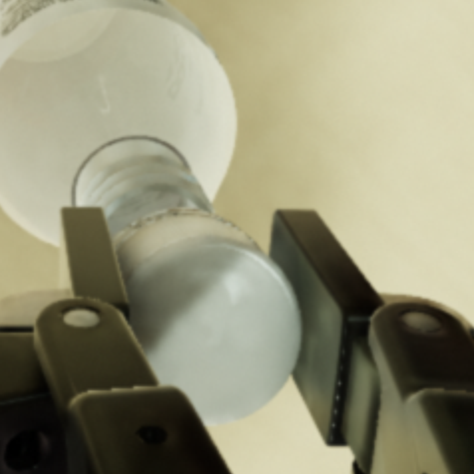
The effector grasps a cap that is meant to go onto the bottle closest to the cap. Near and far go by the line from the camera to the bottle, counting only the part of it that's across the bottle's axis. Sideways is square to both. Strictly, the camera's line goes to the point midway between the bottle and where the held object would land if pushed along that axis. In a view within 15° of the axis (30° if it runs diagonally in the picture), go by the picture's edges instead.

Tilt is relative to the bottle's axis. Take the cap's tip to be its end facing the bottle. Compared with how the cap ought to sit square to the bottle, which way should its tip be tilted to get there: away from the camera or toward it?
Toward it
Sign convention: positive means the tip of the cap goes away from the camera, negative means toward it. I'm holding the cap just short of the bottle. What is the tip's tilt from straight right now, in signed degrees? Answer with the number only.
21
